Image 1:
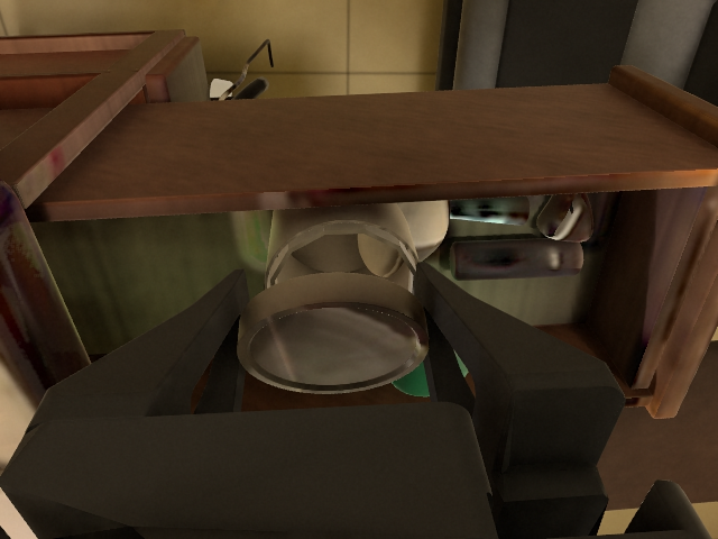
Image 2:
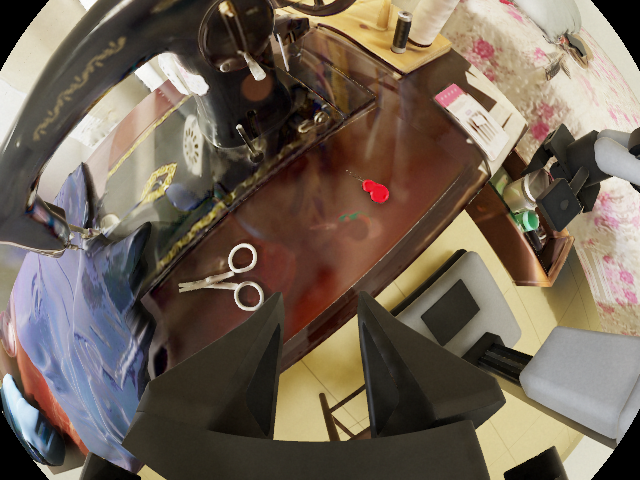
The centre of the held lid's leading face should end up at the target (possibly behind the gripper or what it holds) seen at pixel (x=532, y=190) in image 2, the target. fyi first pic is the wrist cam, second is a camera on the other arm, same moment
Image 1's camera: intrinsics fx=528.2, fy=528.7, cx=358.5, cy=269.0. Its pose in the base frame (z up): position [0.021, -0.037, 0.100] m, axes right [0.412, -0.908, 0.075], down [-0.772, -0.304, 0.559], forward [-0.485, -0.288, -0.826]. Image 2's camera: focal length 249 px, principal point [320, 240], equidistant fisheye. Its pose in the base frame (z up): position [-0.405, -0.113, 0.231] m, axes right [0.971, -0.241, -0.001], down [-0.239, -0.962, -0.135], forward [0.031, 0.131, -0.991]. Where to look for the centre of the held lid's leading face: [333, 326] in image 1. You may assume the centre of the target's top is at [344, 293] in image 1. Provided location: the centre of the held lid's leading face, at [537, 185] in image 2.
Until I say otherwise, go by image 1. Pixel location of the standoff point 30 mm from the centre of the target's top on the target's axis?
[350, 360]
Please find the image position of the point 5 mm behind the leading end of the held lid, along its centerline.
[333, 341]
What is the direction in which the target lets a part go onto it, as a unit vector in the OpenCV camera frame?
[-0.07, -0.56, 0.83]
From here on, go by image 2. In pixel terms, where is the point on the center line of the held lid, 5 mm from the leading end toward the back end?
[539, 185]
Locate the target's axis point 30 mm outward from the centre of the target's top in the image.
[545, 185]
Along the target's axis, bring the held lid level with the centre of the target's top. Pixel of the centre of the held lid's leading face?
[531, 188]
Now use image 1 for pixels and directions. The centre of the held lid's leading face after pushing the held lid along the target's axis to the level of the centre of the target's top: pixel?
[331, 293]
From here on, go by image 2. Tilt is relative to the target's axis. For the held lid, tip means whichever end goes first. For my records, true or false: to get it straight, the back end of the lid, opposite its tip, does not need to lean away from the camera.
False
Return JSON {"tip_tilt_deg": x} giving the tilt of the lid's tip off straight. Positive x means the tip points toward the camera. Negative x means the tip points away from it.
{"tip_tilt_deg": -18}
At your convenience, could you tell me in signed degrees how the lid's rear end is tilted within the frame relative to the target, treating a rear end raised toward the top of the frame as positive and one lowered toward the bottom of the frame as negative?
-6°
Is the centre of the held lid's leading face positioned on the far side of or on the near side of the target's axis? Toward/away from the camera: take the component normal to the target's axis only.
near side
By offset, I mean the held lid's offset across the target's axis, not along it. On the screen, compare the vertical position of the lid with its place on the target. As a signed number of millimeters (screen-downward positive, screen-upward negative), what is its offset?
-4.0 mm
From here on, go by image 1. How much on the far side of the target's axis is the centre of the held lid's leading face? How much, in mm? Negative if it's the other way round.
-0.3
